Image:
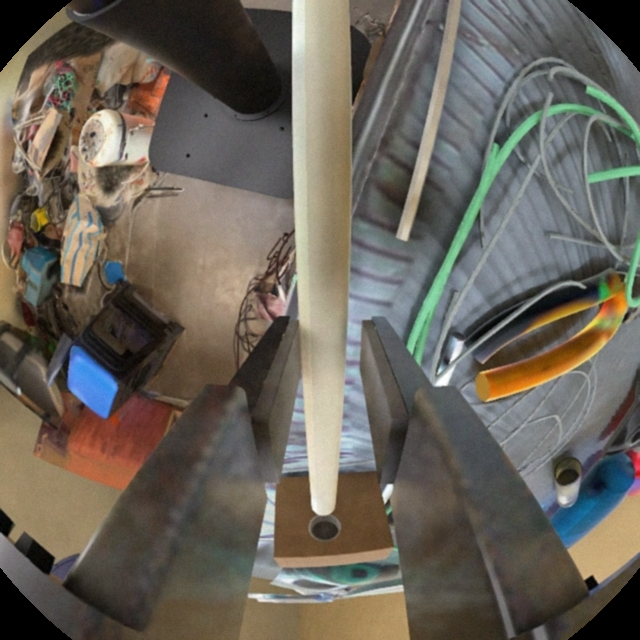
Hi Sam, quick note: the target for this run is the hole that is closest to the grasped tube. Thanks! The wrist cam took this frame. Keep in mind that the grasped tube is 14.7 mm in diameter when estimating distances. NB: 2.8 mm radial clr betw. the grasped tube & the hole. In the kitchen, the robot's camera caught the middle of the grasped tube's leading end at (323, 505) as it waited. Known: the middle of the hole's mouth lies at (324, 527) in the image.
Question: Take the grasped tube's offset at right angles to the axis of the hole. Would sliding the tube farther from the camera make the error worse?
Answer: Yes

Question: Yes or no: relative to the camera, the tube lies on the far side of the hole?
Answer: Yes

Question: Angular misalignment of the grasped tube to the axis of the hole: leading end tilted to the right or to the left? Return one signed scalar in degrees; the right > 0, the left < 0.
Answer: -1

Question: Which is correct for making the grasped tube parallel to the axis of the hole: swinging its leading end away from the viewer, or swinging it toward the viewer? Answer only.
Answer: toward

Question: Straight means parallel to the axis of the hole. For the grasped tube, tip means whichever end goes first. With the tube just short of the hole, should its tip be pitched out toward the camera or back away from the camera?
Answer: Out toward the camera
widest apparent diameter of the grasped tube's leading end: 24 px
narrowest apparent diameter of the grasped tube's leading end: 20 px
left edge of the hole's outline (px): (309, 527)
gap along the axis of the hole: 26.6 mm
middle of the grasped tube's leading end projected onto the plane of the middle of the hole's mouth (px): (324, 520)
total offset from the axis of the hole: 5.8 mm
